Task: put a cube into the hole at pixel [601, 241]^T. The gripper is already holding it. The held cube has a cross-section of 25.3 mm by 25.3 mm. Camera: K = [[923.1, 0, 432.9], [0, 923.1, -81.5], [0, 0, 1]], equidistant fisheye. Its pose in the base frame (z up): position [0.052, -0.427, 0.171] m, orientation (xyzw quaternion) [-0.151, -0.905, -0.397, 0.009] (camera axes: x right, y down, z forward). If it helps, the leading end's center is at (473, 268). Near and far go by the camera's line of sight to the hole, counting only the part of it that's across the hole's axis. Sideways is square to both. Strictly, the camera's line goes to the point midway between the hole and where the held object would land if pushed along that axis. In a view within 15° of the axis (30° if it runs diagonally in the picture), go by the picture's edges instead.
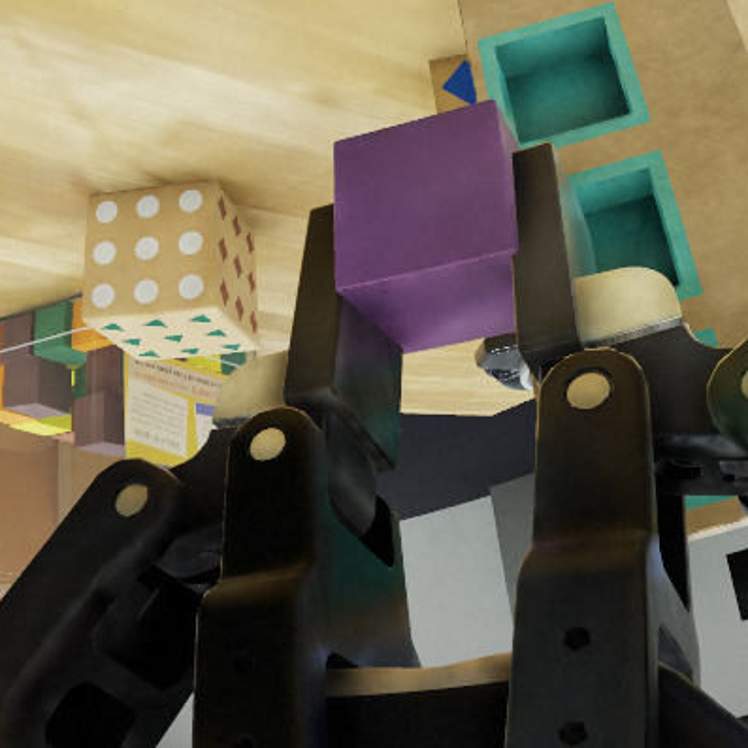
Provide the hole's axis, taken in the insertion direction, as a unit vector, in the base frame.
[0.00, 1.00, 0.00]
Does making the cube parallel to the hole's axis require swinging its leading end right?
no
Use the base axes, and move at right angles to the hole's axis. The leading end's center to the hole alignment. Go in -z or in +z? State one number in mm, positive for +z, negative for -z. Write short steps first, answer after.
Move right ≈ 22.9 mm, along [-0.98, 0.00, -0.21]
Move away from the camera ≈ 13.1 mm, along [0.21, 0.00, -0.98]
z: 22.9 × -0.21 + 13.1 × -0.98 = -17.6 mm
Final answer: -17.6
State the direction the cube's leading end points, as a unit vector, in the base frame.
[-0.06, 0.99, 0.11]
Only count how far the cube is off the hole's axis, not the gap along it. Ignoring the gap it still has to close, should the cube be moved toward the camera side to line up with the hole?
No
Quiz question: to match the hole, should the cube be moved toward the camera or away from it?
Away from it
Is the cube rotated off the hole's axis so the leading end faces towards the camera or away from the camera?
towards
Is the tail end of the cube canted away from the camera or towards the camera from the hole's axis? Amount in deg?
away, 7°
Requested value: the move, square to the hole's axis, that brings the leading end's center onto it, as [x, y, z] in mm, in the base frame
[-19.5, 0.0, -17.7]
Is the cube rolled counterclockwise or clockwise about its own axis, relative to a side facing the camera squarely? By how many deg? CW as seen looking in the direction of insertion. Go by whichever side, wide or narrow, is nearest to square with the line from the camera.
clockwise, 26°
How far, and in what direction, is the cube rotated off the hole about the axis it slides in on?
2 degrees clockwise
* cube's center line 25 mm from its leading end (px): (418, 193)
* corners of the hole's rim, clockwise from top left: (525, 200), (649, 166), (683, 283), (550, 319)
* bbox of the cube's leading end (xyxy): [395, 182, 562, 355]
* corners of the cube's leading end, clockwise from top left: (395, 219), (538, 182), (562, 321), (403, 355)
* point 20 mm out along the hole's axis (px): (590, 206)
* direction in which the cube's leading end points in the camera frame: [0.34, 0.70, 0.63]
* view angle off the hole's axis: 21°
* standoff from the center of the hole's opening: 48.0 mm
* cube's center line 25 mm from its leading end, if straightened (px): (431, 209)
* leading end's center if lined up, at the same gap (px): (569, 142)
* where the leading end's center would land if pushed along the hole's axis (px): (527, 342)
